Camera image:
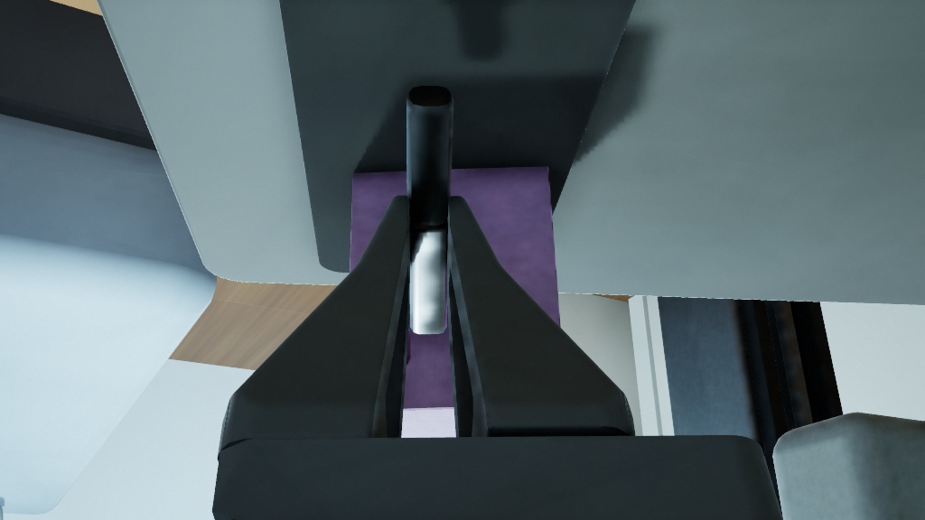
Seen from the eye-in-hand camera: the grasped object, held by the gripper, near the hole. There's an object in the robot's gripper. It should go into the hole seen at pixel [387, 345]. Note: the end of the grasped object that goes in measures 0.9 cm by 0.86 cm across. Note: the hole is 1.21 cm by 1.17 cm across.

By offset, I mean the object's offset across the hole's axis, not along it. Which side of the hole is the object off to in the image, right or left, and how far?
Right, 11.2 mm
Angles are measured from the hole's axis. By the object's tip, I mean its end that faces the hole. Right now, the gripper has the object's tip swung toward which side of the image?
Left
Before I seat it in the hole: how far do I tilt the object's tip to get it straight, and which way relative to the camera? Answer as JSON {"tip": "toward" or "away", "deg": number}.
{"tip": "away", "deg": 23.1}
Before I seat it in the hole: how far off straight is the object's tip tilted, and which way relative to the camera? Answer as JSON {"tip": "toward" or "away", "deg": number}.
{"tip": "toward", "deg": 23.1}
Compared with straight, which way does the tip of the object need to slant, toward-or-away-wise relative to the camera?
Away from the camera
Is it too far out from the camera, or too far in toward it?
Too far in toward the camera, 4.4 mm.
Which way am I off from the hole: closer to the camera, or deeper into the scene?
Closer to the camera.
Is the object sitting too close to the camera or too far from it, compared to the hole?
Too close
